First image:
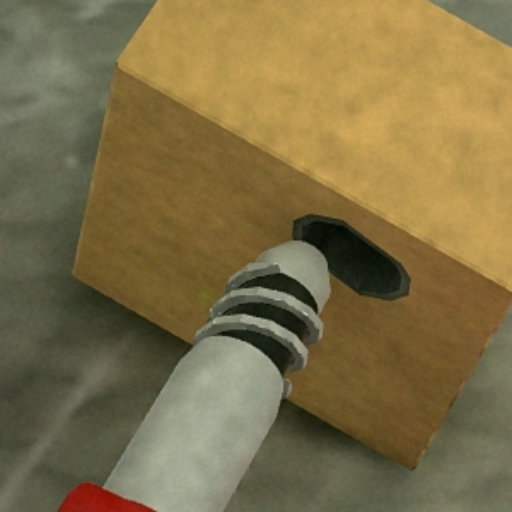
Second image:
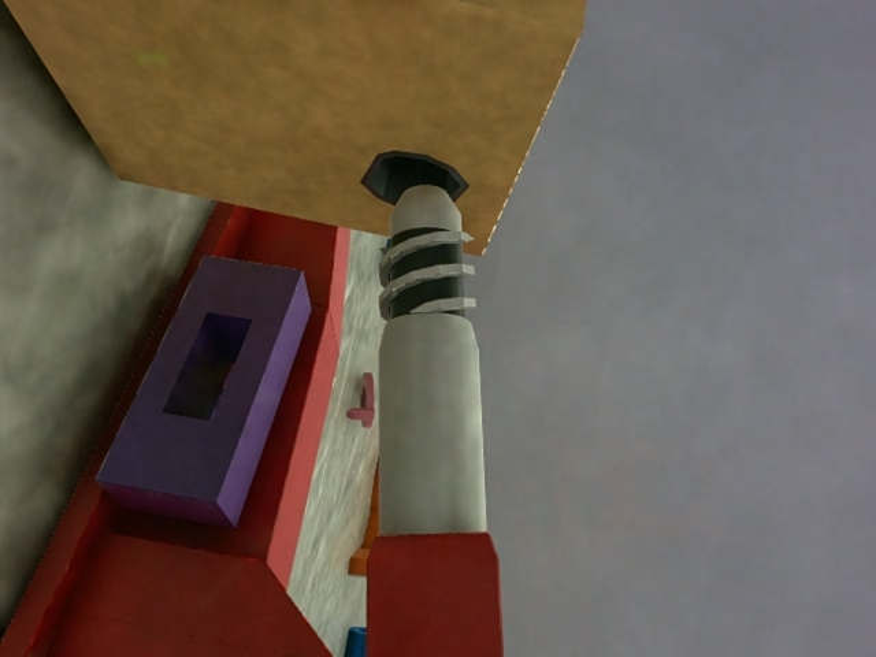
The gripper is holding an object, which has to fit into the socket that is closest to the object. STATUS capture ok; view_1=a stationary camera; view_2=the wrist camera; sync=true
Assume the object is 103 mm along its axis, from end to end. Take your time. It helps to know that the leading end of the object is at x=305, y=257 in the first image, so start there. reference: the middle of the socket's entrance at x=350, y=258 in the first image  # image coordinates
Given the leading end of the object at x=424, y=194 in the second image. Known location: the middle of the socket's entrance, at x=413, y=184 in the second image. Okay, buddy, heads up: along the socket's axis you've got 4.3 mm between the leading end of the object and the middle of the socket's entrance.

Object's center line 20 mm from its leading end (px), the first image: x=243, y=363
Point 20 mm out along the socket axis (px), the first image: x=280, y=374
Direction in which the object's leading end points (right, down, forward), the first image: [0.39, -0.67, 0.63]
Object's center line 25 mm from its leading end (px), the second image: x=428, y=351
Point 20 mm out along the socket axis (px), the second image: x=389, y=296
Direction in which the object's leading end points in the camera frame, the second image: [-0.03, -0.96, 0.27]
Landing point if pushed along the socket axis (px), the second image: x=429, y=170
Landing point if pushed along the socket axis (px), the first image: x=320, y=232
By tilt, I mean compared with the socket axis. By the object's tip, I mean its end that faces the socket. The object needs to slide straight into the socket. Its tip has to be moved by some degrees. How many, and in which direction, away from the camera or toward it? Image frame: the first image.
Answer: 11.9 degrees, toward the camera.
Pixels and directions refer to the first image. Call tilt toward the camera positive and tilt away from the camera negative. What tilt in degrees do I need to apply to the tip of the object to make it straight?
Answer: +11.9°
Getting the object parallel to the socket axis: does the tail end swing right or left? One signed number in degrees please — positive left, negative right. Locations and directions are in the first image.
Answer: 1.0
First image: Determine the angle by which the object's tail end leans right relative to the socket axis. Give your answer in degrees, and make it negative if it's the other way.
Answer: 1.0
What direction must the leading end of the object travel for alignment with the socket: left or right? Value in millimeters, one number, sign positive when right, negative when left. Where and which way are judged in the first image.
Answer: 5.3
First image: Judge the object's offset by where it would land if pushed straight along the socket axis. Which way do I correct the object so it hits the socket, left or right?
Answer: right
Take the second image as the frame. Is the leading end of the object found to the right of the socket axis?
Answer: Yes
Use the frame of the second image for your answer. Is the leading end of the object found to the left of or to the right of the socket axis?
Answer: Right
